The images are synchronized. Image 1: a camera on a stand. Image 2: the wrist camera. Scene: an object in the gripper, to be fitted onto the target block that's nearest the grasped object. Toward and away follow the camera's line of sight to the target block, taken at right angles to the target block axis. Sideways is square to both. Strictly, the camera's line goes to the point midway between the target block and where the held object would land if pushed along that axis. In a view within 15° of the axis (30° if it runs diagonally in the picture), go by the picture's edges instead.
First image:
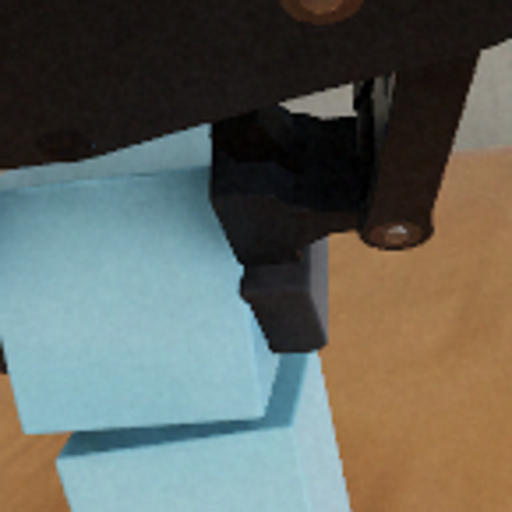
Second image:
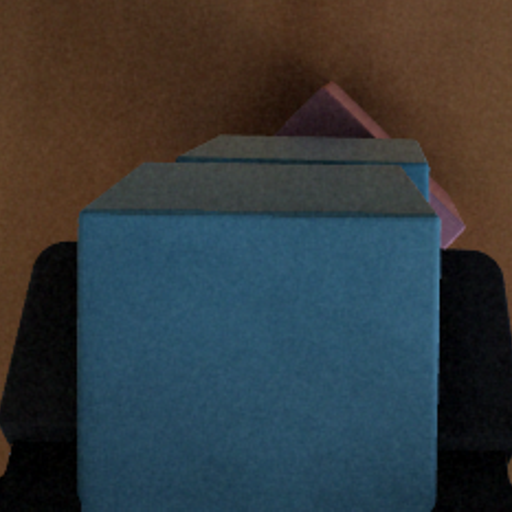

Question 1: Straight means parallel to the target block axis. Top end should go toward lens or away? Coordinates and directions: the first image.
away
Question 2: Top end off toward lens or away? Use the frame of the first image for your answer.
toward
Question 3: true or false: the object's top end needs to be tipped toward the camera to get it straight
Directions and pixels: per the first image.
false
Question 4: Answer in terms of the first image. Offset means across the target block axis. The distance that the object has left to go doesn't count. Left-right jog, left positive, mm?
-3.0 mm
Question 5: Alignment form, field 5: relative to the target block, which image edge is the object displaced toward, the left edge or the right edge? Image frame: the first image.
Left edge
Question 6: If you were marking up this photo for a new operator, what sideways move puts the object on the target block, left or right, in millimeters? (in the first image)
Right, 3.0 mm
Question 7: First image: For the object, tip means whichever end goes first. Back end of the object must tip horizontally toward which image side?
Left
